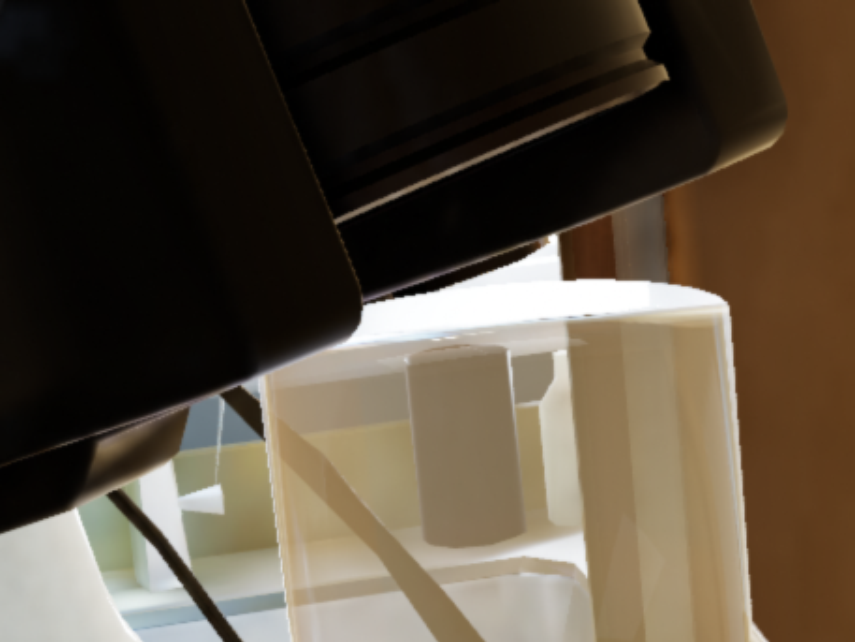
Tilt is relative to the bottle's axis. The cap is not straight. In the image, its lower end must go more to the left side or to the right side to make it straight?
left
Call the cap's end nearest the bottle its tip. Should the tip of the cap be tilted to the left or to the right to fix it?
The tip should be tilted to the left.
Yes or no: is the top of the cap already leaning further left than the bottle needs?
yes
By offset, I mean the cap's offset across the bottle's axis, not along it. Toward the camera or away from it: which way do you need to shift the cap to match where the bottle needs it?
Toward
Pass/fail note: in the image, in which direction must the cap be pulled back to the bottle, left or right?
Right
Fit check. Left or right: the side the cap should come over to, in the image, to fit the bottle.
Right
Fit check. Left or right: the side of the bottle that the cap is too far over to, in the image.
Left
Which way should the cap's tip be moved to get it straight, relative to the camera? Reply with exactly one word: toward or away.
away
